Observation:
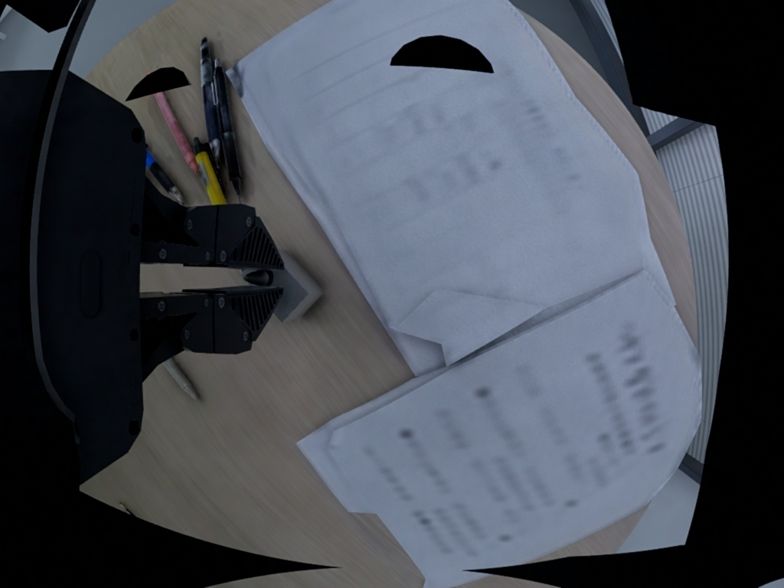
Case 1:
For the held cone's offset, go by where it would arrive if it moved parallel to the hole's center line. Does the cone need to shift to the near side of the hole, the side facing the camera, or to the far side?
far
